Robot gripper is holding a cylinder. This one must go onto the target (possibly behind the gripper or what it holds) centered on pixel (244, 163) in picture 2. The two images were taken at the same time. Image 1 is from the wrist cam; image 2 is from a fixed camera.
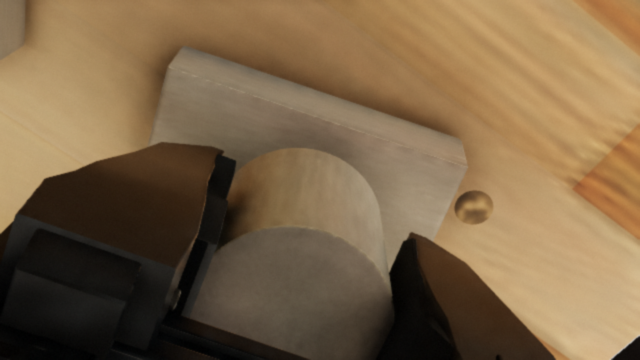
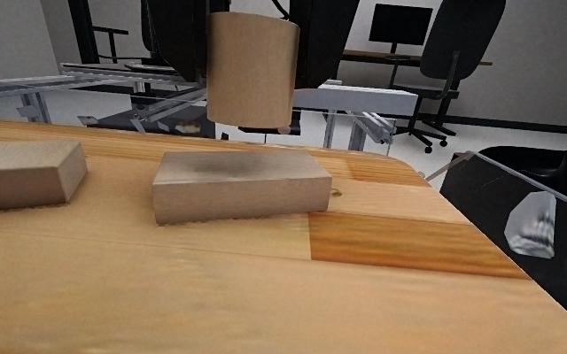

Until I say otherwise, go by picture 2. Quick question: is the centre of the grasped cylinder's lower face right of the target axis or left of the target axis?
right

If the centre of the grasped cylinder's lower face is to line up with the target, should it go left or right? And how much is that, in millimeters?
left, 1 mm

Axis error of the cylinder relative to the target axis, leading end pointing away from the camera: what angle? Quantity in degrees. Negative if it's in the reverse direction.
-4

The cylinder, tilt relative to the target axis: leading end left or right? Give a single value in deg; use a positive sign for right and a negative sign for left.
-1

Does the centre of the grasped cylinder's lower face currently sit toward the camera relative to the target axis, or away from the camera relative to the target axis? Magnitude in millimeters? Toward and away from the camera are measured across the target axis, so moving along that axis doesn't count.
away, 1 mm

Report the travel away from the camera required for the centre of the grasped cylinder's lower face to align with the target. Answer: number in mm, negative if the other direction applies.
-1
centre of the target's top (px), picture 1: (297, 183)
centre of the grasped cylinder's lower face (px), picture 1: (298, 224)
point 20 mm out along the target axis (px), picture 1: (287, 233)
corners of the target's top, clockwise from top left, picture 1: (166, 65), (469, 167), (413, 287), (132, 197)
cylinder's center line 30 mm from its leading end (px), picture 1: (290, 318)
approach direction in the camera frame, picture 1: [0.06, -0.43, 0.90]
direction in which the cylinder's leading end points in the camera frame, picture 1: [0.01, -0.39, 0.92]
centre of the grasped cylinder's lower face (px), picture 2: (249, 120)
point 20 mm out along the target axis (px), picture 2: (245, 110)
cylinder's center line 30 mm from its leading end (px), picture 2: (254, 24)
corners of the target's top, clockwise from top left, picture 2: (163, 151), (306, 149), (333, 176), (150, 184)
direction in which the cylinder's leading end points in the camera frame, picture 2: [-0.09, 0.93, 0.35]
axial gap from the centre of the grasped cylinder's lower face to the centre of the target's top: 16 mm
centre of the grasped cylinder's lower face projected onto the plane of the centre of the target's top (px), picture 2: (248, 162)
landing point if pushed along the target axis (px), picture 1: (305, 184)

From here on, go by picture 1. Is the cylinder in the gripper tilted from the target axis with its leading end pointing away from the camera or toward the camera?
away

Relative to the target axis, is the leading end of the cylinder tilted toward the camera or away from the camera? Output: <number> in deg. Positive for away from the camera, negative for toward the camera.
+3
